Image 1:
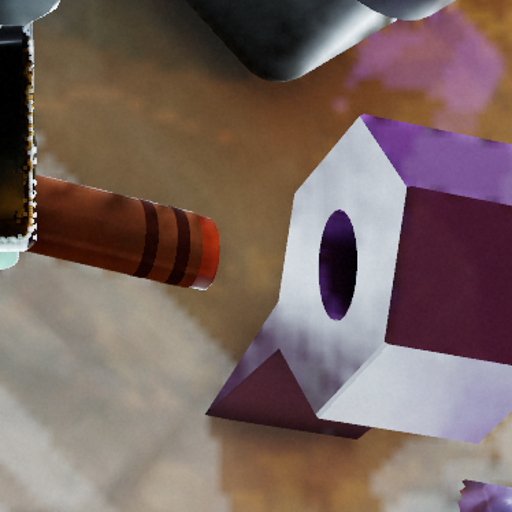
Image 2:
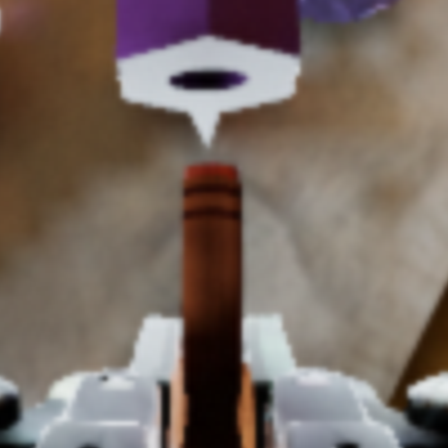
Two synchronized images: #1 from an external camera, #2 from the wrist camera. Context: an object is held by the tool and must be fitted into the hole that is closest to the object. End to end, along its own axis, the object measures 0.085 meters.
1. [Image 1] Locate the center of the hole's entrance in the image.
(337, 264)

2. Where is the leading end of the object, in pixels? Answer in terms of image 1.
(209, 254)

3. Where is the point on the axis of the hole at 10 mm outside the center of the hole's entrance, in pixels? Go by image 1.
(274, 253)

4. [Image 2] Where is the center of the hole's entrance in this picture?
(208, 80)

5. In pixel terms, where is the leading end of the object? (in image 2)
(211, 167)

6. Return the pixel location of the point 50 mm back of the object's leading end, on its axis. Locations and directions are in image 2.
(212, 407)

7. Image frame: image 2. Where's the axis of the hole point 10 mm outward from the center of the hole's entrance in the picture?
(209, 123)

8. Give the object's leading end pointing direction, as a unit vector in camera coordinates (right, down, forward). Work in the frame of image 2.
[0.00, -0.89, 0.46]

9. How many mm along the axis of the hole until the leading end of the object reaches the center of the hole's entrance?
18.9 mm

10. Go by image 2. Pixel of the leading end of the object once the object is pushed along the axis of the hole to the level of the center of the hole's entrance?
(209, 85)

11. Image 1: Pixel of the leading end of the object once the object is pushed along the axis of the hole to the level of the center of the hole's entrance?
(329, 276)

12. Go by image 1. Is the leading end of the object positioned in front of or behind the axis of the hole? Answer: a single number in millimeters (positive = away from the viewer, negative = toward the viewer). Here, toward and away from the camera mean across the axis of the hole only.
2.1

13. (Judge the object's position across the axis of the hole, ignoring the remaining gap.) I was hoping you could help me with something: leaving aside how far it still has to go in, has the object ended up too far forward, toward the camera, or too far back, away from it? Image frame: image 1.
back

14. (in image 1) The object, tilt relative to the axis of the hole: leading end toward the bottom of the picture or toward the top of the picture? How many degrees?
Down, 3 degrees

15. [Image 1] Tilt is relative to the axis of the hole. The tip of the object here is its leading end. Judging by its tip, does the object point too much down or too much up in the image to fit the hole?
down

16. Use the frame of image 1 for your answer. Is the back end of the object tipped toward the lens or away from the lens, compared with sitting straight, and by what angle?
Toward the lens, 2°

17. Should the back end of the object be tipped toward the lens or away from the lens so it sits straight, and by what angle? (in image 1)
Away from the lens, 2°

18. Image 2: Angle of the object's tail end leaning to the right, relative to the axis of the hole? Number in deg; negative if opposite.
-1

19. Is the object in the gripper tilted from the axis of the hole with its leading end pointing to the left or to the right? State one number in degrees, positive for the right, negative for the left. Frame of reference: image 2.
1
